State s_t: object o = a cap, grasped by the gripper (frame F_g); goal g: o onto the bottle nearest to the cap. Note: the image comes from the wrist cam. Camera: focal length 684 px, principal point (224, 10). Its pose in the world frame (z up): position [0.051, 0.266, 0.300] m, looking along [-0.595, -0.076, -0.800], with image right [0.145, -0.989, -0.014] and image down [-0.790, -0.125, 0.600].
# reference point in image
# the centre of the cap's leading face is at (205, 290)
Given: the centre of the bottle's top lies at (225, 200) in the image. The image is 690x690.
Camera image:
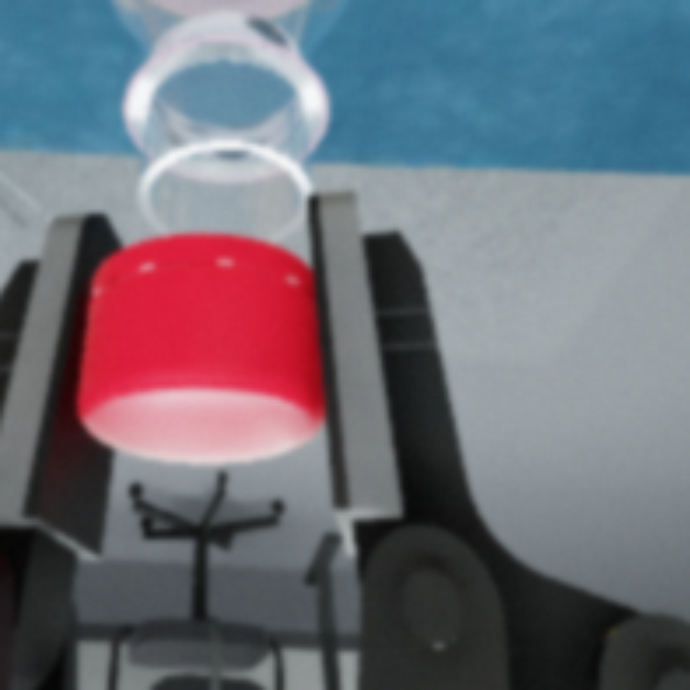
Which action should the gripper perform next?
Tilt the cap's rear end 6° closer to the camera, pivoting on its leading end. Move the cap 2.4 mm right and 6.7 mm closer to the camera. Then push it straight on.
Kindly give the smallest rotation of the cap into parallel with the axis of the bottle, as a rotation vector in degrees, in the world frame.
[-1, 6, 0]
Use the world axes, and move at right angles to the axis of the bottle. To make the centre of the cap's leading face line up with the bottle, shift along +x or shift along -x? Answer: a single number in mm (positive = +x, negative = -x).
7.0
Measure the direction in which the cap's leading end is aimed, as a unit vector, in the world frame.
[0.10, 0.02, -1.00]
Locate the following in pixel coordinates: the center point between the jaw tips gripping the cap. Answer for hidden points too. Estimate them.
(212, 275)
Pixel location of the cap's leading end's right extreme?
(317, 292)
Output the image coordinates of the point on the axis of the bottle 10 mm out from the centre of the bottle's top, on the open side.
(224, 263)
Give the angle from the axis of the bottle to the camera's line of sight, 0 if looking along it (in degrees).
52
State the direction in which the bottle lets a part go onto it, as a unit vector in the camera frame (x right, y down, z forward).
[0.01, -0.60, 0.80]
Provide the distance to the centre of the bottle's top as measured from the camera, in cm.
10.1 cm
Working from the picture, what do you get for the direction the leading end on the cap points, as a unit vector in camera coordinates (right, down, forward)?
[0.01, -0.68, 0.74]
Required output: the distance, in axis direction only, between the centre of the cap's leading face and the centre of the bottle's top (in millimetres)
9.8
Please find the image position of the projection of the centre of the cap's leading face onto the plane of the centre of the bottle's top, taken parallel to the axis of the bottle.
(208, 229)
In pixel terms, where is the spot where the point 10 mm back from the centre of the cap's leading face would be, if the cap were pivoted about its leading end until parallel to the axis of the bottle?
(203, 364)
